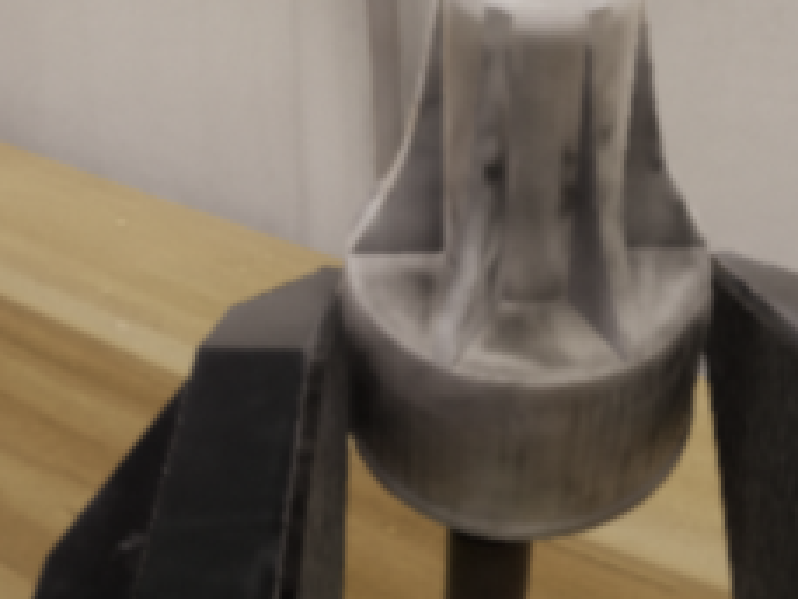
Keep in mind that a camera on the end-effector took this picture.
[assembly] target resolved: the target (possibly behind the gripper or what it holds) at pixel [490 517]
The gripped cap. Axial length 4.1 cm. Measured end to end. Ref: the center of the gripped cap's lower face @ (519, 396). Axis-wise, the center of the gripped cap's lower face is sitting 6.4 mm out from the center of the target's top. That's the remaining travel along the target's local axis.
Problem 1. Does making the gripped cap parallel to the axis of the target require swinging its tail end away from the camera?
Yes
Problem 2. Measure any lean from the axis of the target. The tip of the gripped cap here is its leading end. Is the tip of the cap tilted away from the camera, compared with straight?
Yes
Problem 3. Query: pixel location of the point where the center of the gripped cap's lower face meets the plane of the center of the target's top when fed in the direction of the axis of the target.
(514, 456)
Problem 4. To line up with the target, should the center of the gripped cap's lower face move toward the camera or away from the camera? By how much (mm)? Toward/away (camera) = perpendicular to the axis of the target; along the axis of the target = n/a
7.7 mm toward
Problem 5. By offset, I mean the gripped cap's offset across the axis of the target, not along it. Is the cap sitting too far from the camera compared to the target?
Yes
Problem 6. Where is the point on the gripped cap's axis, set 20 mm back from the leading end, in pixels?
(530, 214)
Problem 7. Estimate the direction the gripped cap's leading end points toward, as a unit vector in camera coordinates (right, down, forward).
[0.04, 0.77, 0.64]
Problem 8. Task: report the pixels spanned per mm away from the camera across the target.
8.5
